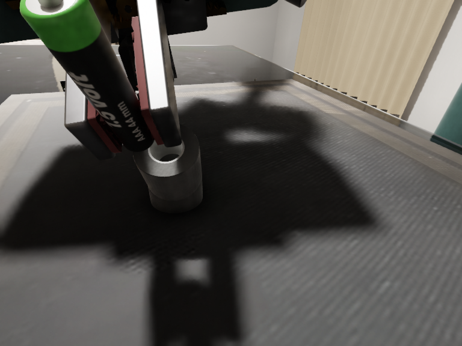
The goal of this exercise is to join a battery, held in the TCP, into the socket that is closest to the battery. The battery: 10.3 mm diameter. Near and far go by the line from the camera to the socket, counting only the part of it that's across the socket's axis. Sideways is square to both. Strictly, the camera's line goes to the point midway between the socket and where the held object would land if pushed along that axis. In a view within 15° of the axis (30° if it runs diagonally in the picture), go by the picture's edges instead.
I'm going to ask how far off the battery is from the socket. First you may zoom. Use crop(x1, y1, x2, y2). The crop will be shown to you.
crop(50, 0, 260, 210)
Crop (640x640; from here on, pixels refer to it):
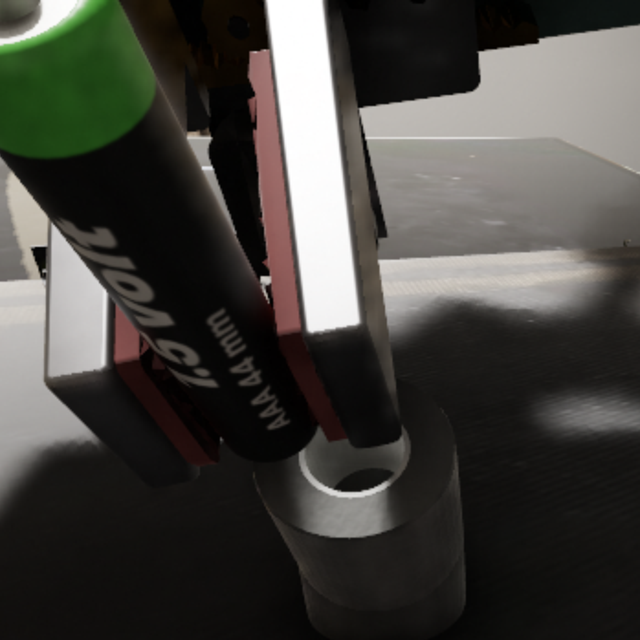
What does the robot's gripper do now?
Swing the battery's rear end 4° to the right and 4° further from the camera, pivoting on its leading end. Move the battery 7.5 mm to the right and 3.5 mm further from the camera. Then slide it straight in.
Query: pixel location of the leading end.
x=273, y=422
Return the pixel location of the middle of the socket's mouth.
x=355, y=450
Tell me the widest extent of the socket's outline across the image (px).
100 px
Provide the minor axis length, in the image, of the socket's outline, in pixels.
80 px
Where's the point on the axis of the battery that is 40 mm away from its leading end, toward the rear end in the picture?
x=41, y=55
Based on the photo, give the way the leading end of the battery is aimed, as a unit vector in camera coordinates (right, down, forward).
[-0.02, 0.39, 0.92]
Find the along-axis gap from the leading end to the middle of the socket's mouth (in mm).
14.3 mm
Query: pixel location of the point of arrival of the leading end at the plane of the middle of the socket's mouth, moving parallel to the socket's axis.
x=304, y=491
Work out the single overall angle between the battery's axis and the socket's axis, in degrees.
6°
